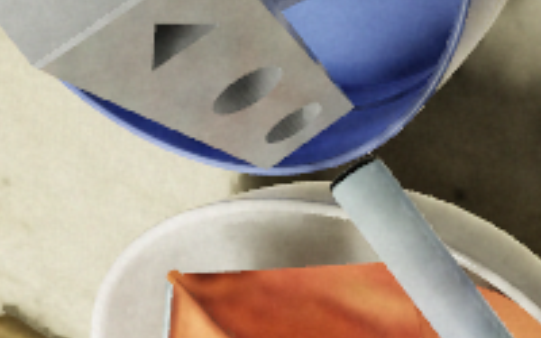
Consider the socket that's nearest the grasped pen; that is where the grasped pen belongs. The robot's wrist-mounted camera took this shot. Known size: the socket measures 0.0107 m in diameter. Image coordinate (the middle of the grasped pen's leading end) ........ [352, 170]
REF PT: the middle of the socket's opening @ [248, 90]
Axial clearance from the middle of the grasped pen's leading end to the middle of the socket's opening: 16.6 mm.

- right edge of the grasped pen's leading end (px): [376, 153]
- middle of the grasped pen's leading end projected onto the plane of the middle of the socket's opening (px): [279, 77]
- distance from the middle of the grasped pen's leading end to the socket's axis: 0.0049 m
